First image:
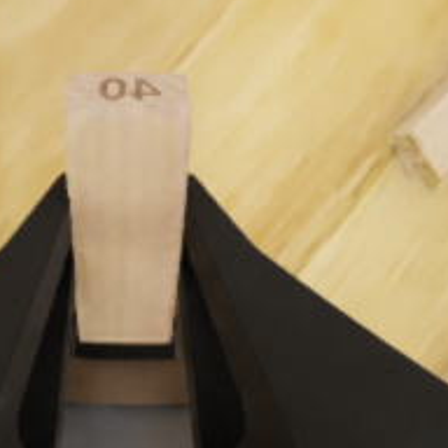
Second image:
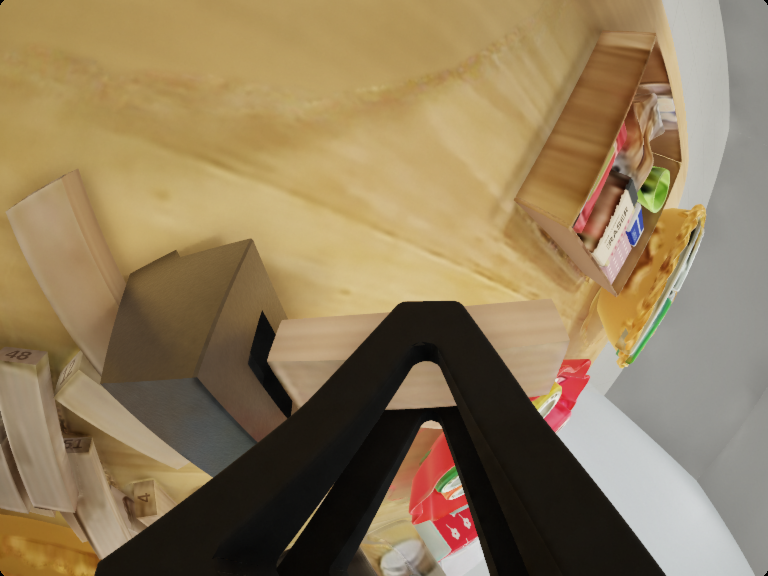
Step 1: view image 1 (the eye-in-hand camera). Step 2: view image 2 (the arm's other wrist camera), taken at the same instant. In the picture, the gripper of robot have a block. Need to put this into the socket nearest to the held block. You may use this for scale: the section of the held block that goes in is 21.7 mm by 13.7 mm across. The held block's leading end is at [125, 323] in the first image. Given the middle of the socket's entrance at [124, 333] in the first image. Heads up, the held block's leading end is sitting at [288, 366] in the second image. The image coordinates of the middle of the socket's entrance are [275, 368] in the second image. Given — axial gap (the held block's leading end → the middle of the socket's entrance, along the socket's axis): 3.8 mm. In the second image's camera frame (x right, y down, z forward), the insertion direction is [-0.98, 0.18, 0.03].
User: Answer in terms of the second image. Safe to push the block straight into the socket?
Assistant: Not yet. Swing the block's back end 6.2° up in the image and 4.9° farther from the camera, pivoting on its leading end. Then guide it straight in.
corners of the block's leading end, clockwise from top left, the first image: [83, 302], [168, 303], [170, 344], [79, 343]
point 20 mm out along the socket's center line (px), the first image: [125, 275]
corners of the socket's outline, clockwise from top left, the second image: [262, 308], [295, 371], [290, 422], [247, 364]
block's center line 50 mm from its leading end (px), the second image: [488, 355]
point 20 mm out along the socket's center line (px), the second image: [349, 358]
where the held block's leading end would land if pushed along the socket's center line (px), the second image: [275, 368]
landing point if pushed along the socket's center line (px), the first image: [125, 333]
